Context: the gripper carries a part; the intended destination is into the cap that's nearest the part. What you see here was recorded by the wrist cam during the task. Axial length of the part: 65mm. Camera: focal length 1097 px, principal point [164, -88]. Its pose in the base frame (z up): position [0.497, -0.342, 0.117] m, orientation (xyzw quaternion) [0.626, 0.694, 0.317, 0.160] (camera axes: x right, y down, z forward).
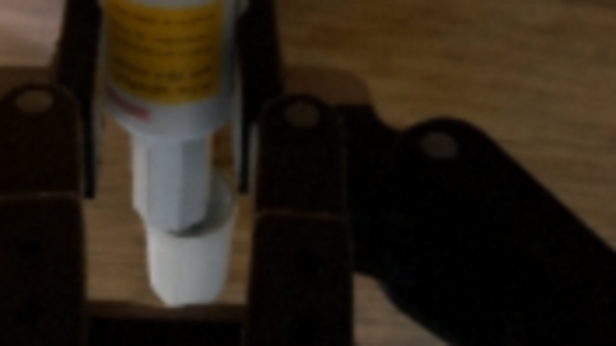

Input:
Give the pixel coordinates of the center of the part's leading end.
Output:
[171, 200]
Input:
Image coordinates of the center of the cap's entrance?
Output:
[189, 196]
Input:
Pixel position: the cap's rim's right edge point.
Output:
[229, 196]
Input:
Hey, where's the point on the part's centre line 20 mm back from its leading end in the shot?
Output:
[172, 128]
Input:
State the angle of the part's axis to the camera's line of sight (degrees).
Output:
39.8
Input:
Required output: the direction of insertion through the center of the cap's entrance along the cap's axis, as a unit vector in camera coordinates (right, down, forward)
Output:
[0.00, 0.76, 0.65]
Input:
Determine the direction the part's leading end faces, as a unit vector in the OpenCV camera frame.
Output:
[0.00, 0.81, 0.58]
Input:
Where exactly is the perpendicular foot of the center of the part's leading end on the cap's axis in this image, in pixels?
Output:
[190, 170]
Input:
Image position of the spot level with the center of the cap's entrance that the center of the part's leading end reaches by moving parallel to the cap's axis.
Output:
[171, 225]
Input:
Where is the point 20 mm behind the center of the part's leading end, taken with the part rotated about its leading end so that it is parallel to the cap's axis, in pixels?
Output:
[172, 136]
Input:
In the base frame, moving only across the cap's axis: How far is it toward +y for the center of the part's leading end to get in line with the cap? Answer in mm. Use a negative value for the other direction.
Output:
+4.7
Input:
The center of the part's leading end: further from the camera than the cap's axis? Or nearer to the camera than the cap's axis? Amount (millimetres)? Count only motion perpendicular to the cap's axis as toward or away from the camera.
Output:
7.0 mm nearer
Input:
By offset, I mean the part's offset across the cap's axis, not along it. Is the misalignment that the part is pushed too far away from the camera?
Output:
No
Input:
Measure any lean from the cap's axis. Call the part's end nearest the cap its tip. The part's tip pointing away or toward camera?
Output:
toward
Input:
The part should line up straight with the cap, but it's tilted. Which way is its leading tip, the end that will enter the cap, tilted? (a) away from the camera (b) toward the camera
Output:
b
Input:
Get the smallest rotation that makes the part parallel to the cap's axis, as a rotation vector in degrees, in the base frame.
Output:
[-1, 5, 1]
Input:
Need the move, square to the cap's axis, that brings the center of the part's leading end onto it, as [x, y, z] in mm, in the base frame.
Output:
[-0.8, 4.7, -6.2]
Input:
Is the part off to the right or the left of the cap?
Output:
It's off to the left.
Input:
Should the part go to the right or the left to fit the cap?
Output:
It should go to the right.
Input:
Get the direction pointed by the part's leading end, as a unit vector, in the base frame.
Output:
[0.98, 0.15, 0.09]
